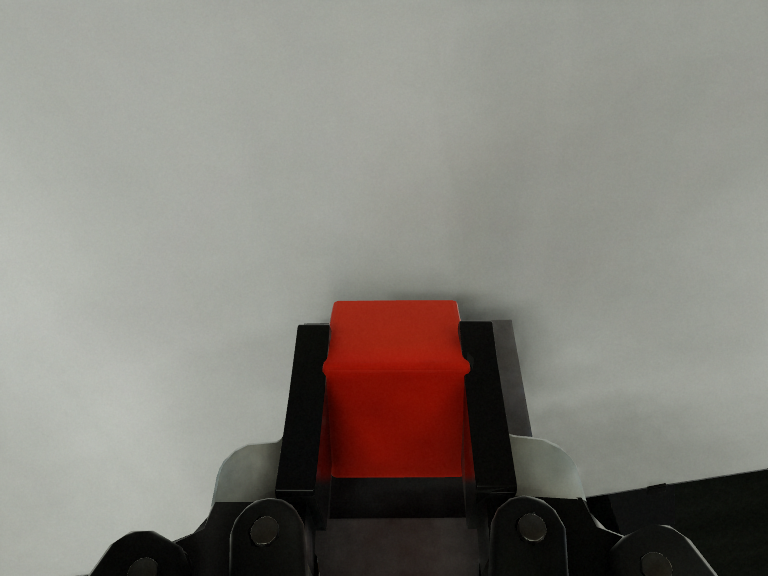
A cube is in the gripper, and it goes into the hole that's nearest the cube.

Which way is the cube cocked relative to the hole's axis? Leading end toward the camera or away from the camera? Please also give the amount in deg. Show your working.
Leading end at (397, 435)
20 mm back along its center line: (396, 365)
If it were straight, that would be at (395, 392)
The difference has a component of 30.9 px away from the camera
At about 3.9 px/mm, that's 30.9 / 3.9 = 7.9 mm
Its rear end leans asin(7.9 / 20) = 23° that way, so its leading end points toward the camera
Final answer: Toward, 23°
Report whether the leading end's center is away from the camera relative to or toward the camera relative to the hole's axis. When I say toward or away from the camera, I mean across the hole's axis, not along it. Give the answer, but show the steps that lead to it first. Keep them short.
Leading end at (397, 435), hole at (396, 446)
Gap along the axis ≈ 7.2 mm
Pushed straight in, it lands at (397, 449)
Its miss has a component of 2.4 px toward the camera
Scale that way ≈ 3.74 px/mm
Offset = 2.4 / 3.74 = 0.6 mm
Final answer: Toward
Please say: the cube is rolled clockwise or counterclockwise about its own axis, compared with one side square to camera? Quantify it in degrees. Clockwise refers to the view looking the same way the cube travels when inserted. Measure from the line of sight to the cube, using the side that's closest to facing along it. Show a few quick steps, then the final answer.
Across its leading end, its midline runs from (334, 436) to (459, 435)
Square to the camera, that would run from (334, 436) to (459, 435)
So it's rolled about 0°
Final answer: 0°
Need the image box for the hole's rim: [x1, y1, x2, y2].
[319, 384, 475, 519]
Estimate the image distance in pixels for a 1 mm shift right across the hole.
4.0
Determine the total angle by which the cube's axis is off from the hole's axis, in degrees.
23°
